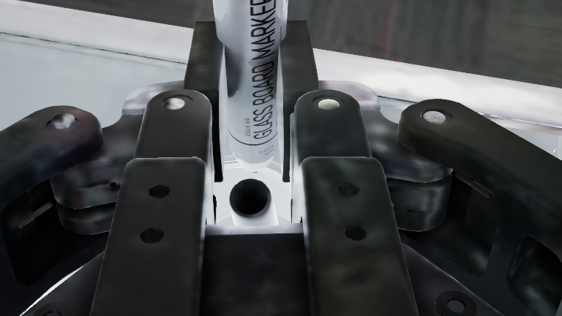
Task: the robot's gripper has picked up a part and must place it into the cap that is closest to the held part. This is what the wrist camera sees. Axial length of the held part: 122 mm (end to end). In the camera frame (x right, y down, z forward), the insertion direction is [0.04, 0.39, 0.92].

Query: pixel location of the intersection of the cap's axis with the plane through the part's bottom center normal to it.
[243, 169]
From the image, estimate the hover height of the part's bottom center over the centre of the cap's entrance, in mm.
27.6
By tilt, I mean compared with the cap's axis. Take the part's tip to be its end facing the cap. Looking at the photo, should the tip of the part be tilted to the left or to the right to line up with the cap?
To the right.
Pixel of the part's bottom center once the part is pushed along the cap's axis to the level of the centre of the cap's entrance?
[260, 198]
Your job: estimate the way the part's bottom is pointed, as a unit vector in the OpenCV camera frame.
[-0.03, 0.40, 0.92]
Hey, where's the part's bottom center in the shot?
[254, 170]
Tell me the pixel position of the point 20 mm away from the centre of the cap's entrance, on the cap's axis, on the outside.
[245, 178]
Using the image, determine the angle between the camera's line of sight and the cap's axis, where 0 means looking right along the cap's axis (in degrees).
20
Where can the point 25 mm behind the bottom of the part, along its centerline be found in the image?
[254, 138]
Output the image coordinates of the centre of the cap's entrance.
[250, 197]
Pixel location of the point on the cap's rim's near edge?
[253, 214]
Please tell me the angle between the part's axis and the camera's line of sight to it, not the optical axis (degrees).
23
